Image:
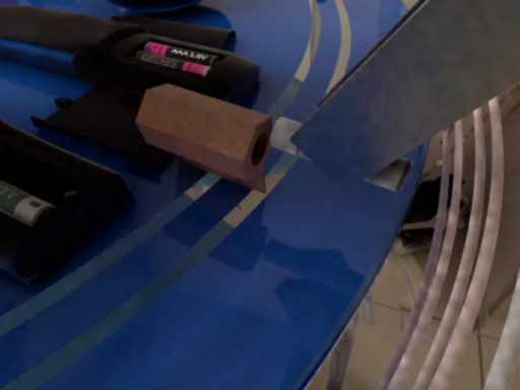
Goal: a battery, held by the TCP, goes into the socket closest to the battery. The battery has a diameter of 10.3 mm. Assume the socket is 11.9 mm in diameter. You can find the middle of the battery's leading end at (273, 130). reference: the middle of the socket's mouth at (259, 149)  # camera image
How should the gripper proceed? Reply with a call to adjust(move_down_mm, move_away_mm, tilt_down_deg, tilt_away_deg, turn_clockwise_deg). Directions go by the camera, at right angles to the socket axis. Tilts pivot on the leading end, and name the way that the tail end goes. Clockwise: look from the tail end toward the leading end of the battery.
adjust(7.3, -1.6, -1, -1, 0)
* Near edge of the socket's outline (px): (253, 147)
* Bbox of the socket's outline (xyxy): [251, 131, 267, 166]
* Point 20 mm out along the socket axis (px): (315, 168)
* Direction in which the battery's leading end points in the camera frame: [-0.89, -0.36, 0.29]
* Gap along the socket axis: 1.9 mm
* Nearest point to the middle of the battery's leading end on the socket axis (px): (264, 150)
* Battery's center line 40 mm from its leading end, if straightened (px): (392, 169)
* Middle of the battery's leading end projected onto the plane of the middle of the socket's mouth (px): (268, 128)
